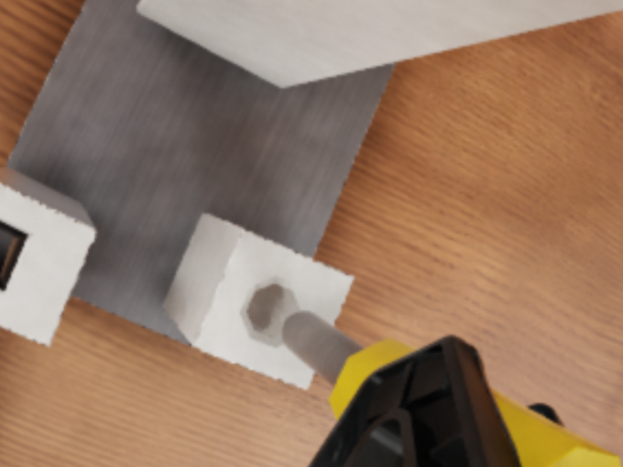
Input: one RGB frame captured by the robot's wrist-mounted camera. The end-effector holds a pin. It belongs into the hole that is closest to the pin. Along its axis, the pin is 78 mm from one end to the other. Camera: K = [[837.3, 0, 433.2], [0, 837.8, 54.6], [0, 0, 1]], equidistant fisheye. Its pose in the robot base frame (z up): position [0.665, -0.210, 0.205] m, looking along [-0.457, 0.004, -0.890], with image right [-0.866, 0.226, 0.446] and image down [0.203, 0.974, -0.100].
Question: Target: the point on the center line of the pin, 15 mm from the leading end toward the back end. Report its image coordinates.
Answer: (325, 349)

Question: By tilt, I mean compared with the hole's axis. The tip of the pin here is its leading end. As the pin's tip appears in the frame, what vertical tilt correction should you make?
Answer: Tip tilted down

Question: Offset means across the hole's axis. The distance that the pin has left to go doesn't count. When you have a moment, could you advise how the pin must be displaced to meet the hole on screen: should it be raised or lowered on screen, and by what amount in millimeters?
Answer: Raised, 1.3 mm

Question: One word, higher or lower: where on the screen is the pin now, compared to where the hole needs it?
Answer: lower

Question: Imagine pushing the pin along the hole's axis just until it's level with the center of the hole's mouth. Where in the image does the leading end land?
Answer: (283, 318)

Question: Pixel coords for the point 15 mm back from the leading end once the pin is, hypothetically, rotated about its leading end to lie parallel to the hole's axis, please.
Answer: (320, 342)

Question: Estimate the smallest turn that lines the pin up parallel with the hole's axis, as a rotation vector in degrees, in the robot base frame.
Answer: [6, 2, 0]

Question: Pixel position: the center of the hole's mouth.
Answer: (275, 312)

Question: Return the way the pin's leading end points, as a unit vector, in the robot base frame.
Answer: [0.04, -0.10, -0.99]

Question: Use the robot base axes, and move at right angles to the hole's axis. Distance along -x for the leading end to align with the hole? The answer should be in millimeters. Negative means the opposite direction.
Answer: -1.2

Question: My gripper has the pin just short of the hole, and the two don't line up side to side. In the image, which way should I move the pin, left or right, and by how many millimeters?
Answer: Left, 1.5 mm

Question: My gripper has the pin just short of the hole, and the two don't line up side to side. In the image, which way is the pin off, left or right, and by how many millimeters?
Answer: Right, 1.5 mm

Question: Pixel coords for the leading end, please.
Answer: (293, 324)

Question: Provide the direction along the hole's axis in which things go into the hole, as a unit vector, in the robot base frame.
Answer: [0.00, 0.00, -1.00]

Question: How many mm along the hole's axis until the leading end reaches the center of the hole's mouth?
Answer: 6.1 mm
